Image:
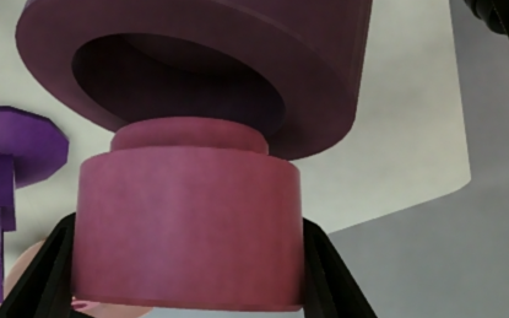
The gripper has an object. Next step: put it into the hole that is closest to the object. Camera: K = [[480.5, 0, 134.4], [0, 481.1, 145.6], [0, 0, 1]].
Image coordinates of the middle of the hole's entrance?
(174, 98)
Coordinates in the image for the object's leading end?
(187, 140)
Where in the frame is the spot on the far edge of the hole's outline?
(166, 136)
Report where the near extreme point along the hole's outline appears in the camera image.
(187, 40)
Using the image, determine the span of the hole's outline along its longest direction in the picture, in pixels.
221
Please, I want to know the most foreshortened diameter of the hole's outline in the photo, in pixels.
98
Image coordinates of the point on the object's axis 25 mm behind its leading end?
(186, 209)
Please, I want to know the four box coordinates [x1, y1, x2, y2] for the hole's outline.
[71, 32, 285, 144]
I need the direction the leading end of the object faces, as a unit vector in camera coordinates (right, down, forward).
[0.05, -0.96, 0.27]
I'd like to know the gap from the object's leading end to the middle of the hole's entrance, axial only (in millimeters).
11.3
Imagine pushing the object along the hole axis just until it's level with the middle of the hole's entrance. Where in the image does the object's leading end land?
(195, 112)
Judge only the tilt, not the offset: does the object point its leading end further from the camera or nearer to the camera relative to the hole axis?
nearer
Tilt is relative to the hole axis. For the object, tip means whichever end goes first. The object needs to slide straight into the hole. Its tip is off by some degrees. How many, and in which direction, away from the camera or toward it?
4.0 degrees, toward the camera.
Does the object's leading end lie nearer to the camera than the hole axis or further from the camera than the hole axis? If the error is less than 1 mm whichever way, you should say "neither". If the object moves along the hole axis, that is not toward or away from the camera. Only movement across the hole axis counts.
further
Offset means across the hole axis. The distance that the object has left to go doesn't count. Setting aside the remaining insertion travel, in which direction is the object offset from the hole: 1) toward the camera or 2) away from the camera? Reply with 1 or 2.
2
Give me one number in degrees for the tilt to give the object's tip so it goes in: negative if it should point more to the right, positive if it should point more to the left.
-13.5°
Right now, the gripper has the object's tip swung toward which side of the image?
Left
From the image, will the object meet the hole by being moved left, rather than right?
Yes
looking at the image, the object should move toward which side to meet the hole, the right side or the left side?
the left side
